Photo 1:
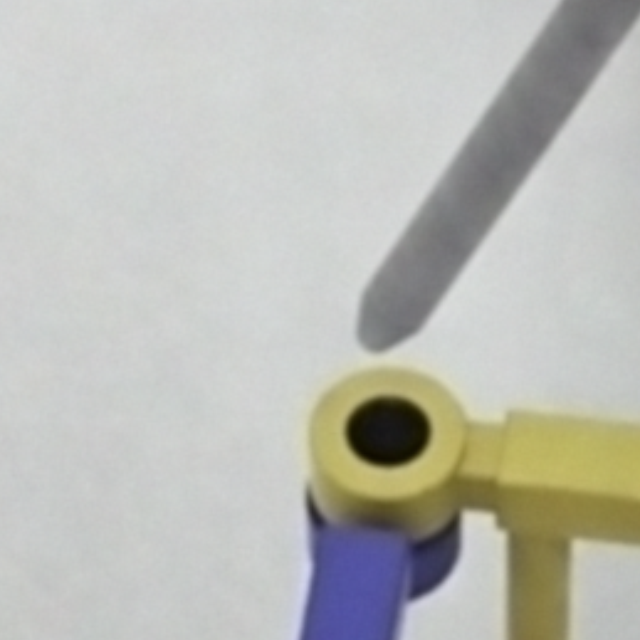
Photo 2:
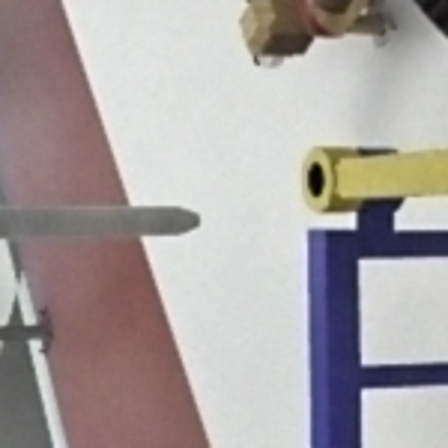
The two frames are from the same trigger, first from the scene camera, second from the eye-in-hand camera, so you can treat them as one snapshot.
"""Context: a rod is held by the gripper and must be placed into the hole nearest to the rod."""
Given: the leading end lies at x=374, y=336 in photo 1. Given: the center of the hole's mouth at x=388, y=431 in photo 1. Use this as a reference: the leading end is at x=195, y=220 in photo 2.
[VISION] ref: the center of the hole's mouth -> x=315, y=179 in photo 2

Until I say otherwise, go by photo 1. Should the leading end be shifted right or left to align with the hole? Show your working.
Leading end at x=374, y=336, hole at x=388, y=431
Gap along the axis ≈ 27.2 mm
Pushed straight in, it lands at x=376, y=509
Its miss has a component of 12.6 px left
Scale that way ≈ 11.44 px/mm
Offset = 12.6 / 11.44 = 1.1 mm
Answer: Right
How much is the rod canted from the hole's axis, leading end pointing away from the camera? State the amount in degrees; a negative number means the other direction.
+3
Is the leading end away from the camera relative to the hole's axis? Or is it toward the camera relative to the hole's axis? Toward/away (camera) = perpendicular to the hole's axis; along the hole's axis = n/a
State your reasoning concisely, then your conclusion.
Photo 1: leading end at x=374, y=336, hole at x=388, y=431
Photo 2: leading end at x=195, y=220, hole at x=315, y=179
Let g be the gap along the axis, d the offset away from photo 1's camera, and s the offset to the right in photo 1
s ≈ -1.1 mm
In photo 1 it looks 8.0 mm out along the axis: 0.55 g + 0.84 d = 8.0
In photo 2 it looks 23.9 mm out along the axis: 0.88 g + 0.08 d - 0.46 s = 23.9
Solving: g = 27.3 mm, d = -8.4 mm
Answer: Toward
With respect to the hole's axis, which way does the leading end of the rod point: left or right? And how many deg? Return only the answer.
Left, 20°
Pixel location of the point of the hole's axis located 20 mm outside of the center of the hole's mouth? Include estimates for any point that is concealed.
x=386, y=303
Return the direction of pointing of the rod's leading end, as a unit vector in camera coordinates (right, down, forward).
[-0.36, 0.45, 0.82]
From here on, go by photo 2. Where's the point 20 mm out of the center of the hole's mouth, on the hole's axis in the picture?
x=227, y=179
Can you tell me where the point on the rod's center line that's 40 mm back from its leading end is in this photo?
x=34, y=222
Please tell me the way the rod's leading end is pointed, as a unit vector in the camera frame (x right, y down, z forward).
[0.80, 0.03, 0.60]
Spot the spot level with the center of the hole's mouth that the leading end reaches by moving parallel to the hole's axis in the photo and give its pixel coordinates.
x=316, y=219
